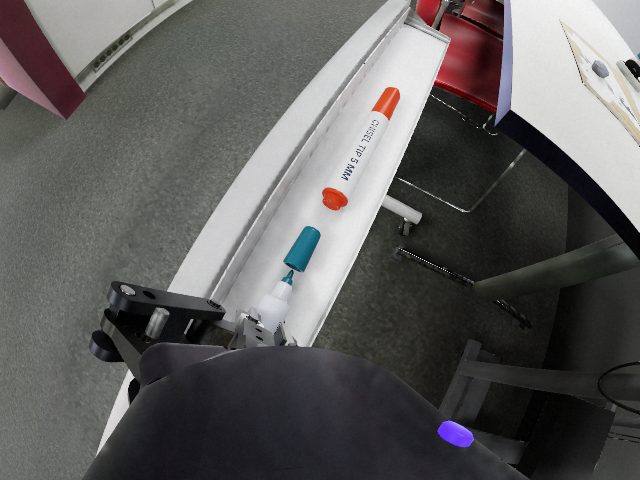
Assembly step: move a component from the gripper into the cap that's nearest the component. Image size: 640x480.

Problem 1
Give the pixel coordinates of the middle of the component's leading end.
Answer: [293, 269]
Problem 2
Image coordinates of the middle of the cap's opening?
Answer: [293, 267]
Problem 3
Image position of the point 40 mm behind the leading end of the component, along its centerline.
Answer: [266, 322]
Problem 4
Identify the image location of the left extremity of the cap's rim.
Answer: [285, 263]
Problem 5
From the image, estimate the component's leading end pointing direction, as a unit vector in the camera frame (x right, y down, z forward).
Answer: [0.37, -0.78, 0.50]
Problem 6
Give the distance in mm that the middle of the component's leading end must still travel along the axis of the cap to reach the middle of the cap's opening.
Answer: 1.2 mm
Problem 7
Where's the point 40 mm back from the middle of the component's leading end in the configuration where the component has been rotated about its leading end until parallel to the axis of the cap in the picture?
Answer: [264, 322]
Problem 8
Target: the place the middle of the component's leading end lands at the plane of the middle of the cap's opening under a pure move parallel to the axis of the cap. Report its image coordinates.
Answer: [293, 267]
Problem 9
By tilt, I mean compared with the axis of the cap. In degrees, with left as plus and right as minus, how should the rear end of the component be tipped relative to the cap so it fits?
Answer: +2°
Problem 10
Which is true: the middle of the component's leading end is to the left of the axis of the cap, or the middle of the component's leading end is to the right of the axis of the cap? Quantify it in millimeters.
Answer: Right, 0.7 mm
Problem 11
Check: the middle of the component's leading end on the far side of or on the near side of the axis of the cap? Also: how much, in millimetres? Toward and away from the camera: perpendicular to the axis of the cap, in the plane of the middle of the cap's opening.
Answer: Unclear from this view: somewhere between 14.0 mm to the near side and 4.0 mm to the far side. I'd look again from closer, or from another side.
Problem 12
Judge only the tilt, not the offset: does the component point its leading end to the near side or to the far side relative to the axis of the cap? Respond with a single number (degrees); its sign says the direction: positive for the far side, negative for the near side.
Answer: 14
